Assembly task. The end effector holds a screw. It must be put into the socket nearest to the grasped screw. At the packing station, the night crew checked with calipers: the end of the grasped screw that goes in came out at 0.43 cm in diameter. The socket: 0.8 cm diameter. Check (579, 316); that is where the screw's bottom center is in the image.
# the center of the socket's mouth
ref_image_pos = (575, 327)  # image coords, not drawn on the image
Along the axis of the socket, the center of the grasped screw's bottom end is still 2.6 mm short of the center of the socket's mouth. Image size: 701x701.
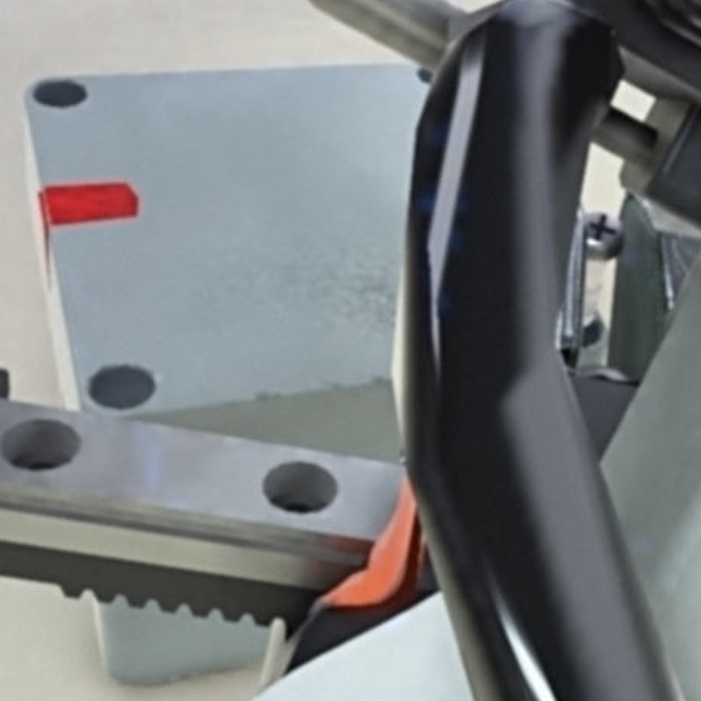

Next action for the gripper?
Swing the screw's upper end 20° away from the viewer, pivoting on its bottom. Then push it straight in.
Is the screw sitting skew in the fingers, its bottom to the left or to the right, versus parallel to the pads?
Right
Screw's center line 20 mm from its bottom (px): (596, 243)
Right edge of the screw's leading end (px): (593, 319)
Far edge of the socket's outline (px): (579, 310)
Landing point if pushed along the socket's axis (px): (575, 329)
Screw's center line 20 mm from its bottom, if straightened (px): (604, 206)
